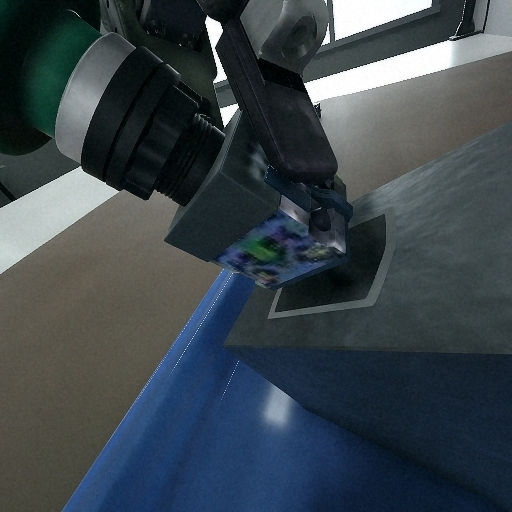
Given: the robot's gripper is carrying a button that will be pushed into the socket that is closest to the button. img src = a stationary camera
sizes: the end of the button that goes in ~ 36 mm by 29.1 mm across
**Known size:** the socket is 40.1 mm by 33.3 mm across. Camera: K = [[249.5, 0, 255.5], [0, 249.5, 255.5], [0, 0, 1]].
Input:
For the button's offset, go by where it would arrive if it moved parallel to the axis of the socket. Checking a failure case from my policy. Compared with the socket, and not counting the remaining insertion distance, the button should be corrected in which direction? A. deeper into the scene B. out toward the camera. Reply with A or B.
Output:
B
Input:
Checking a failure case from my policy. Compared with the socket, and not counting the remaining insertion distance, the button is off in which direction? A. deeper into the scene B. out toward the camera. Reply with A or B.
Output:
A
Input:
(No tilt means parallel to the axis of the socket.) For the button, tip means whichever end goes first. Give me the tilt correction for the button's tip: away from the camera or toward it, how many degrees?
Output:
Toward the camera, 12°
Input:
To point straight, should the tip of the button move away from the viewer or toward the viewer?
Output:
toward
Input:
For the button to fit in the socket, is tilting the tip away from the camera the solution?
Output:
No
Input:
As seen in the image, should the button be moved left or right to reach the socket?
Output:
Left
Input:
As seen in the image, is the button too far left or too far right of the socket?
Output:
Too far right
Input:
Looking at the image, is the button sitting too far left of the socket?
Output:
No
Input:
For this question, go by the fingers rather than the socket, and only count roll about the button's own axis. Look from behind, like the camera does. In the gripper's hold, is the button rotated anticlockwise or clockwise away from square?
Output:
It's rotated anticlockwise by 4 degrees.
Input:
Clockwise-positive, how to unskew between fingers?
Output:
+4°
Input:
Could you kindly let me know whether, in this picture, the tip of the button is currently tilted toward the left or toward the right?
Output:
The tip is tilted toward the right.
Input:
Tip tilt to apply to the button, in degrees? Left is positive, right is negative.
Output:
+11°
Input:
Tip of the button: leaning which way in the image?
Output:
Right
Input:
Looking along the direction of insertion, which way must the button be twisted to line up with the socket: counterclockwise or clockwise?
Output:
clockwise
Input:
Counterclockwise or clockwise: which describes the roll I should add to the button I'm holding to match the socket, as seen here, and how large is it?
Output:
Clockwise, 6°.
